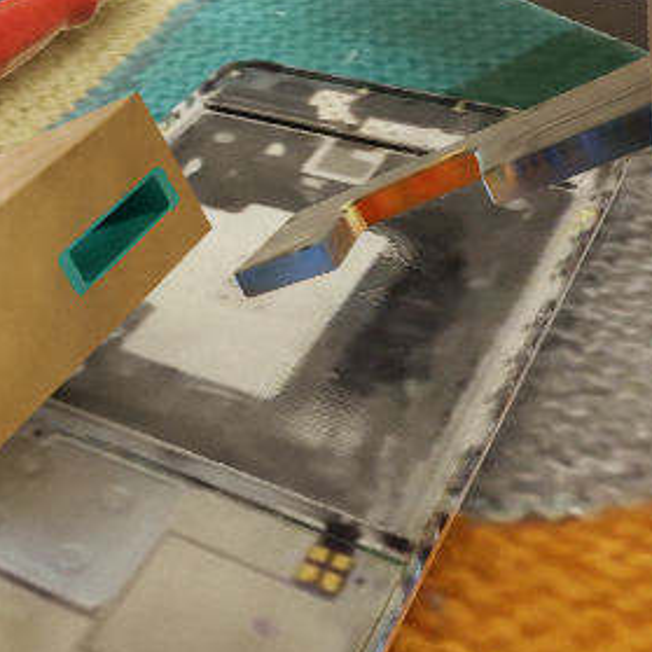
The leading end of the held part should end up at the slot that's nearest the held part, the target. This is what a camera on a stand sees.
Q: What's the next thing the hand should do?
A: Tilt the held part's rear end 7° toward the bottom of the picture and 10° nearer to the camera, pivoting on its leading end. Twist it 5° anticlockwise, as seen from its rear end. Move the held part 8 mm toward the top of the picture and 5 mm further from the camera. Then guide it straight in.
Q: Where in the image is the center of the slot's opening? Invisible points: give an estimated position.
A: (121, 227)
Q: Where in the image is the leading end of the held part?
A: (260, 261)
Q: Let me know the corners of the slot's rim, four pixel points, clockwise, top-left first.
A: (67, 252), (153, 173), (170, 205), (87, 285)
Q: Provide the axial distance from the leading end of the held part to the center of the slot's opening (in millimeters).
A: 21 mm
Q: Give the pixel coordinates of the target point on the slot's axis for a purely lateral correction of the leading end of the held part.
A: (269, 179)
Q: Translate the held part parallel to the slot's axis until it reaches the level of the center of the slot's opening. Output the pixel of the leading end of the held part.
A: (110, 299)
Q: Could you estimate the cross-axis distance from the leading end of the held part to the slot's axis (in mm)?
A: 9 mm
